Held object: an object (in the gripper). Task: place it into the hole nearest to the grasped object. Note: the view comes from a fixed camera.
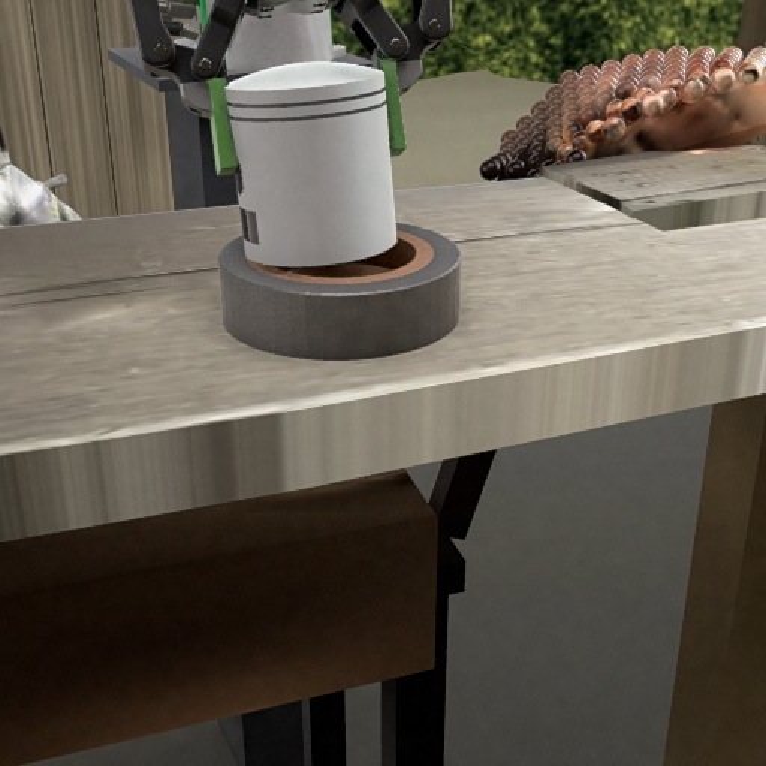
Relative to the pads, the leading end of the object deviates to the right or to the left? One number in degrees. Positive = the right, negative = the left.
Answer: 0

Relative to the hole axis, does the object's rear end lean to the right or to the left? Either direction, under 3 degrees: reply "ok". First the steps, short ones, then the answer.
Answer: Leading end at (321, 245)
50 mm back along its center line: (309, 134)
If it were straight, that would be at (318, 135)
The difference has a component of 8.6 px to the left
At about 2.29 px/mm, that's 8.6 / 2.29 = 3.8 mm
Its rear end leans asin(3.8 / 50) = 4° that way, so its leading end points to the right
=> left

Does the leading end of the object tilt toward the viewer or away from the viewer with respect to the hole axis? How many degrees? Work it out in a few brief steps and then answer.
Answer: If it were straight, the object would be seen about 72° from end-on
It's seen about 76° from end-on
Its rear end leans 76 - 72 = 4° away from the viewer, so its leading end points toward the viewer
=> 4 degrees toward

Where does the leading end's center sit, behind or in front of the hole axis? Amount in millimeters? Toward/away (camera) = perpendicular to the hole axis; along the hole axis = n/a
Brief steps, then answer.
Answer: Leading end at (321, 245), hole at (340, 252)
Gap along the axis ≈ 3.5 mm
Pushed straight in, it lands at (321, 253)
Its miss has a component of 0.5 px toward the viewer
Scale that way ≈ 0.68 px/mm
Offset = 0.5 / 0.68 = 0.7 mm
=> 0.7 mm in front

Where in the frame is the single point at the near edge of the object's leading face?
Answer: (320, 265)

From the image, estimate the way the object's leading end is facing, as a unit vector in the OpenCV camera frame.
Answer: [0.08, 0.93, 0.36]

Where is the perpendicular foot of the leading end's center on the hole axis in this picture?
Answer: (340, 245)
